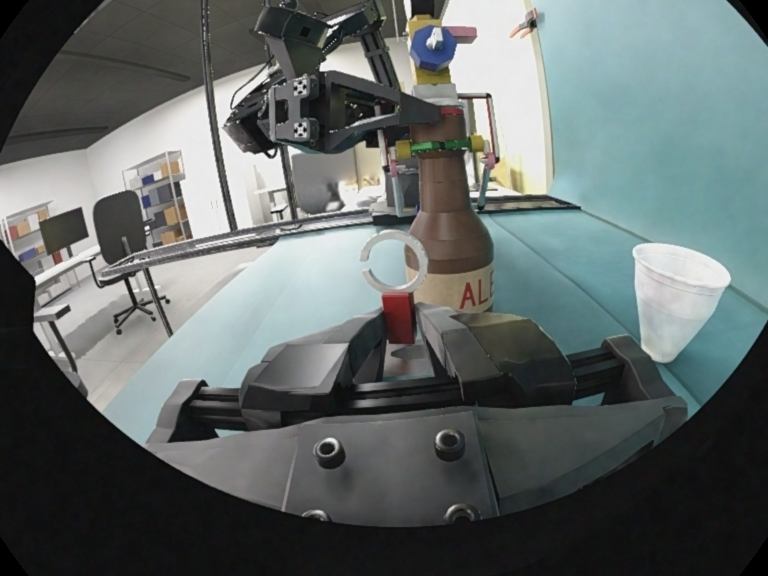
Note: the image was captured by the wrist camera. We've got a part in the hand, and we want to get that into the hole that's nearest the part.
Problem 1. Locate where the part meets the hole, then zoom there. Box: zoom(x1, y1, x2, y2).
zoom(300, 190, 510, 400)
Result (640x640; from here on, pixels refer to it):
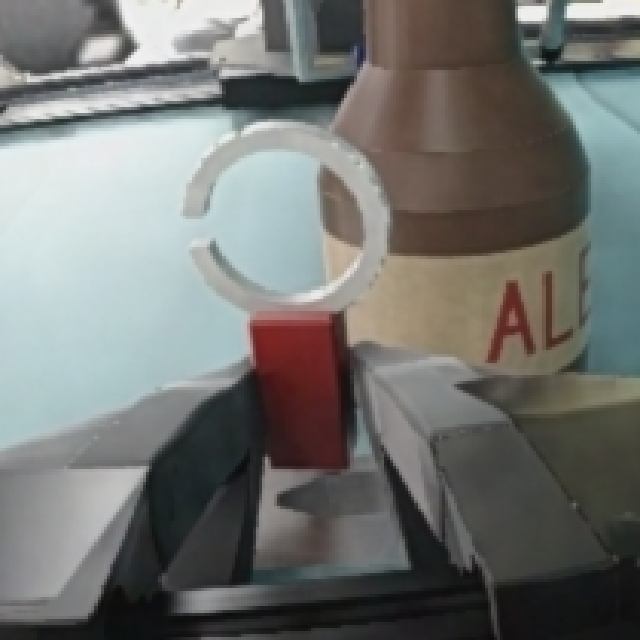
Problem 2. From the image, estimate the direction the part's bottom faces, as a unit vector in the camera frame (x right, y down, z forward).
[0.13, 0.90, 0.42]
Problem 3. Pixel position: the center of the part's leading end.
(314, 455)
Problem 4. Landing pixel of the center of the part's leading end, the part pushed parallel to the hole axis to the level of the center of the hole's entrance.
(316, 469)
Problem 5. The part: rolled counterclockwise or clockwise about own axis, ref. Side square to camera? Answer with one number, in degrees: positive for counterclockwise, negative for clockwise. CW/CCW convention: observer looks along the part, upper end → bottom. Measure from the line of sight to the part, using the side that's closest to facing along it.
-14
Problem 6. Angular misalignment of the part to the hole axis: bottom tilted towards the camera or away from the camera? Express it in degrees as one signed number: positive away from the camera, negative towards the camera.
1
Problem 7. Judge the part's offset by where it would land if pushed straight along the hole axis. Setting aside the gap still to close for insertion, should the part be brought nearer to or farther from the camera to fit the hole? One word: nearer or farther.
nearer
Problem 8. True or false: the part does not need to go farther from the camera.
True
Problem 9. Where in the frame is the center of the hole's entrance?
(364, 492)
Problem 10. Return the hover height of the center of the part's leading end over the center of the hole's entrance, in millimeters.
2.8 mm
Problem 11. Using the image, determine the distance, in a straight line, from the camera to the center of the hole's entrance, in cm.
15.9 cm
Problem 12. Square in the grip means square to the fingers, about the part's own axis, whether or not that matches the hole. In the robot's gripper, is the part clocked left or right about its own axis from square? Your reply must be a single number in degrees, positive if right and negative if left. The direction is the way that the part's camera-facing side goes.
-12
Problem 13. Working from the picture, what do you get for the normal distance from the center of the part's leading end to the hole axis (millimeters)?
11.3 mm
